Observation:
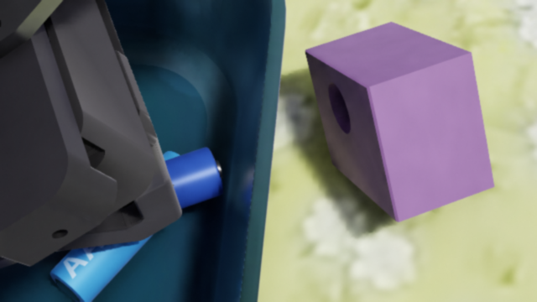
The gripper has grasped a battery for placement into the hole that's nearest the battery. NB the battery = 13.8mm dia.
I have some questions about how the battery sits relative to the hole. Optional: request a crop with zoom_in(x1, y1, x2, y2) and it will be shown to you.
zoom_in(130, 0, 380, 250)
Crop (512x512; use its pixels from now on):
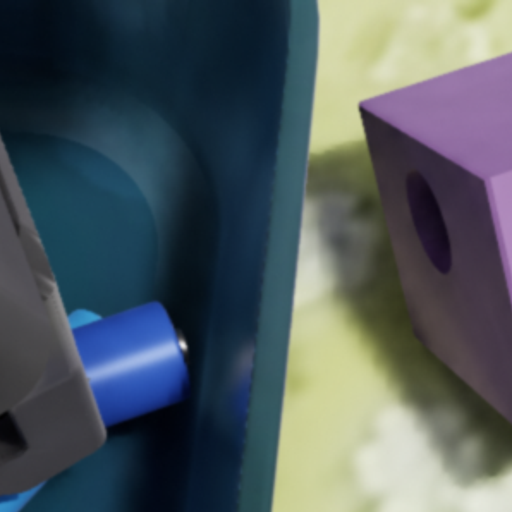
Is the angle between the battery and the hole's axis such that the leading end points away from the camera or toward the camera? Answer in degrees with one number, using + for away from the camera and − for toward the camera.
0
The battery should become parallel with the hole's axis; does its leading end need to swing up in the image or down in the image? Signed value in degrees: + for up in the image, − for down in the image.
0
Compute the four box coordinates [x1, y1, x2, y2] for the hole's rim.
[406, 168, 451, 274]
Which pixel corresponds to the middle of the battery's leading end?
(185, 345)
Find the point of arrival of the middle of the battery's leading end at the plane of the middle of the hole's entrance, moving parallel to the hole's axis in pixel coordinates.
(430, 260)
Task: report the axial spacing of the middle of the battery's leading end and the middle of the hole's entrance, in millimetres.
35.8 mm
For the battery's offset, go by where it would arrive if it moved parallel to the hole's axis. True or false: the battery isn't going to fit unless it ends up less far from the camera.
True
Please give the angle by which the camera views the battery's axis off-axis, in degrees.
83°
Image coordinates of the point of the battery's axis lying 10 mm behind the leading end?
(114, 369)
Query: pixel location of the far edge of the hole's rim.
(415, 226)
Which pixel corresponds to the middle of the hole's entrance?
(428, 221)
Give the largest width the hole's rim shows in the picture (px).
111 px
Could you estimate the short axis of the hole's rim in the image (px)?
29 px
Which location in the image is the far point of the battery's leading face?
(179, 346)
